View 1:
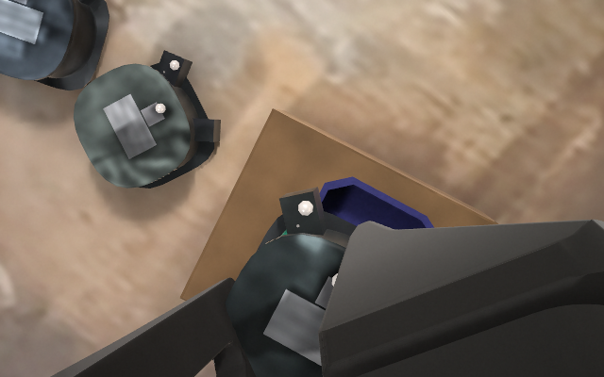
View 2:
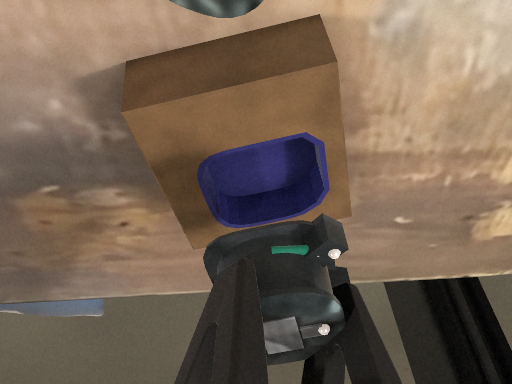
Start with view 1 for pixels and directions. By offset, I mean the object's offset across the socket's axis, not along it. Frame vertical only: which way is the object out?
Toward the top
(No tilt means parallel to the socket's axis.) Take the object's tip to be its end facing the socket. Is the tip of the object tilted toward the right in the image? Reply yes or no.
yes
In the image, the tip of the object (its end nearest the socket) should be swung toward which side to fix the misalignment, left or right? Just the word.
left
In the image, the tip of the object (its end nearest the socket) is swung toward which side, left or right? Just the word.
right
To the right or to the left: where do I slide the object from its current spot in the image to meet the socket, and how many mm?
To the right, 7.2 mm
